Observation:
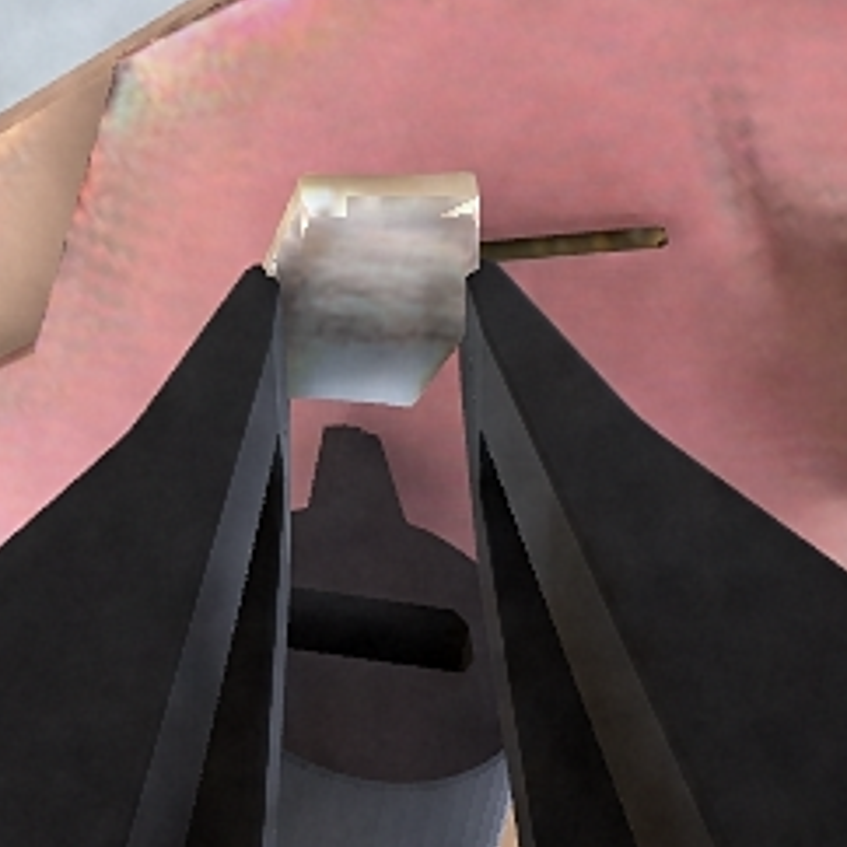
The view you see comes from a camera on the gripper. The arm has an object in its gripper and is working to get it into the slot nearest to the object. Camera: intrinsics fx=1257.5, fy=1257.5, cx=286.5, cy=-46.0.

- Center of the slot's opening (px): (364, 627)
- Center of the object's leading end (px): (346, 386)
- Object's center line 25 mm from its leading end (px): (394, 195)
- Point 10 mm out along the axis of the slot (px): (381, 548)
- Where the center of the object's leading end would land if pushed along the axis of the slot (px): (290, 671)
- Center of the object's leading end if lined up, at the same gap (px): (422, 355)
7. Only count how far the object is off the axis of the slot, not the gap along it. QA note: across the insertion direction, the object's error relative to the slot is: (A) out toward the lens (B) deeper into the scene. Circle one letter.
A
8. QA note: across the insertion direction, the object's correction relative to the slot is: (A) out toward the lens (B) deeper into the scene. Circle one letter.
B
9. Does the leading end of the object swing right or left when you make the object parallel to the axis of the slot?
Right
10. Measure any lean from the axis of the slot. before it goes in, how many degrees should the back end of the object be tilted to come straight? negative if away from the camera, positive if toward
-18.2°
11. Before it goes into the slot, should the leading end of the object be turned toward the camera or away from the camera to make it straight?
toward
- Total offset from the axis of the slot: 10.7 mm
